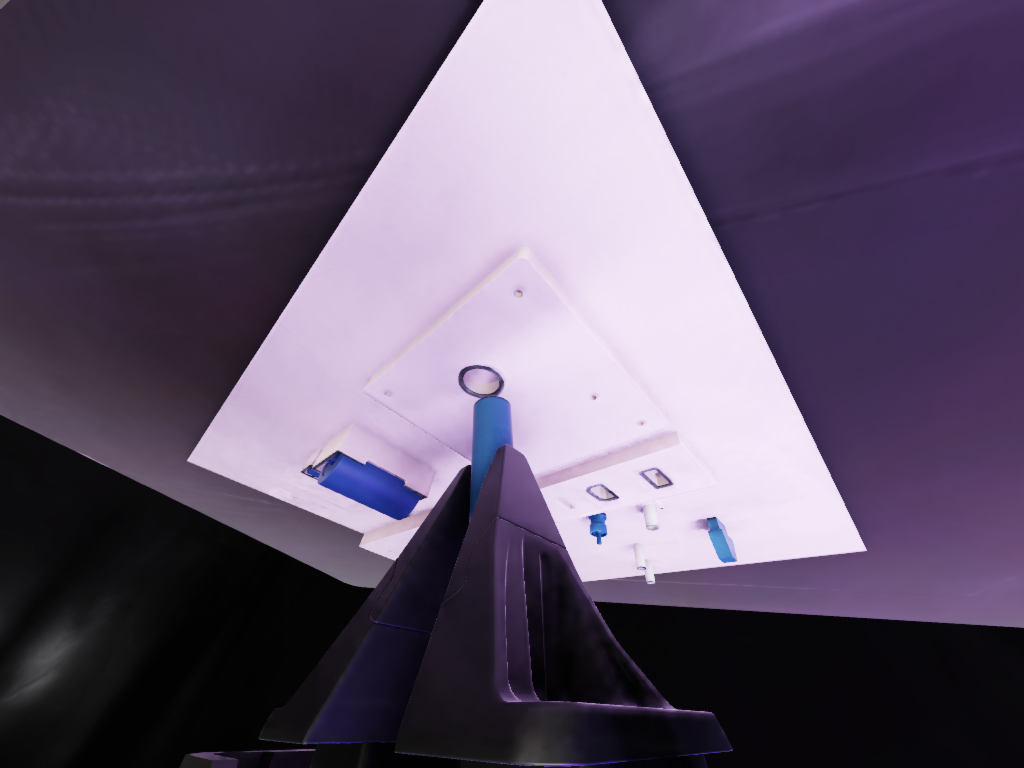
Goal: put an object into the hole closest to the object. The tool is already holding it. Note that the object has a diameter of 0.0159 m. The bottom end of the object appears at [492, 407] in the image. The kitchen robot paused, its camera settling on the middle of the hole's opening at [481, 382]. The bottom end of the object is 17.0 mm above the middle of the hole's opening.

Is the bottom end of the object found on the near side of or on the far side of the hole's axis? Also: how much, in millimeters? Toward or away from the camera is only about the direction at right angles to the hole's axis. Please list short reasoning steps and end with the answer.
Leading end at [492, 407], hole at [481, 382]
Gap along the axis ≈ 17.0 mm
Pushed straight in, it lands at [498, 379]
Its miss has a component of 7.1 px to the near side
Scale that way ≈ 1.52 px/mm
Offset = 7.1 / 1.52 = 4.7 mm
Final answer: near side, 4.7 mm
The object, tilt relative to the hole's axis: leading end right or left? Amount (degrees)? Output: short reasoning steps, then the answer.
Leading end at [492, 407]
20 mm back along its center line: [492, 448]
If it were straight, that would be at [483, 446]
The difference has a component of 9.3 px right
At about 2.64 px/mm, that's 9.3 / 2.64 = 3.5 mm
Its tail end leans asin(3.5 / 20) = 10° that way, so its leading end points left
Final answer: left, 10 degrees
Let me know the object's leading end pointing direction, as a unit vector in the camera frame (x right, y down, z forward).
[-0.05, -0.74, 0.67]
